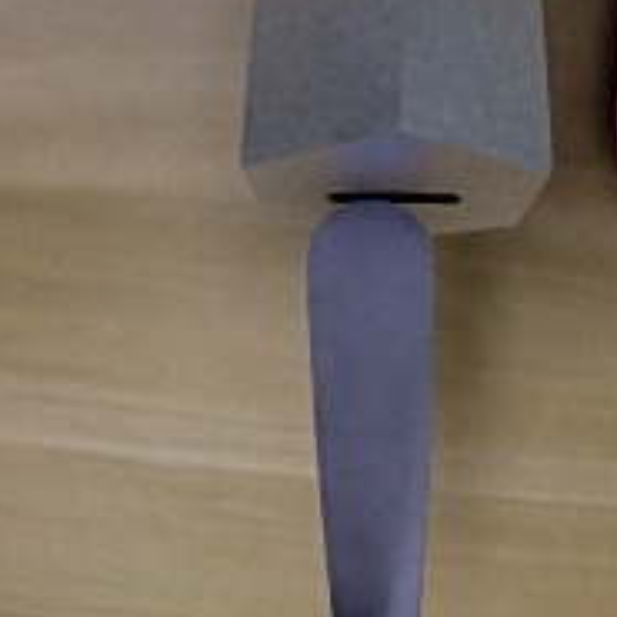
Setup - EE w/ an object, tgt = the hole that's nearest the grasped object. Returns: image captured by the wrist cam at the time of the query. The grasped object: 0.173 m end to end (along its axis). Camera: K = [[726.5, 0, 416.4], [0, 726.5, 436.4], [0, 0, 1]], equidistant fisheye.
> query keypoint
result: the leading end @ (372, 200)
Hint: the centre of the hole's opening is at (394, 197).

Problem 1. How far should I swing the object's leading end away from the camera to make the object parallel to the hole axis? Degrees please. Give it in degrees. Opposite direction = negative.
4

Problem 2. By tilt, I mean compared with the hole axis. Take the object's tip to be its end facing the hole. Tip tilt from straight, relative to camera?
4° toward the camera.

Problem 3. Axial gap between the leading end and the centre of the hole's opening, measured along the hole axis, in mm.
1.8 mm

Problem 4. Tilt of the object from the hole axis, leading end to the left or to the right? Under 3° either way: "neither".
neither

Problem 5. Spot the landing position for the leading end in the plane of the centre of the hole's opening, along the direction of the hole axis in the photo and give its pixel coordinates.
(372, 190)

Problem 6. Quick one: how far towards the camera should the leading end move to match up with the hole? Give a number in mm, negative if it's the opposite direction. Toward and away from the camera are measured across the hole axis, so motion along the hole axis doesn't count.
-3.4

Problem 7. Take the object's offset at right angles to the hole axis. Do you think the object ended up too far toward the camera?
Yes

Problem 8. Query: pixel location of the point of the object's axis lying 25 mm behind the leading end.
(369, 358)

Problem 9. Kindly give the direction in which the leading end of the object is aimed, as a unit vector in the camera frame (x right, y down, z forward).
[0.01, -1.00, -0.06]
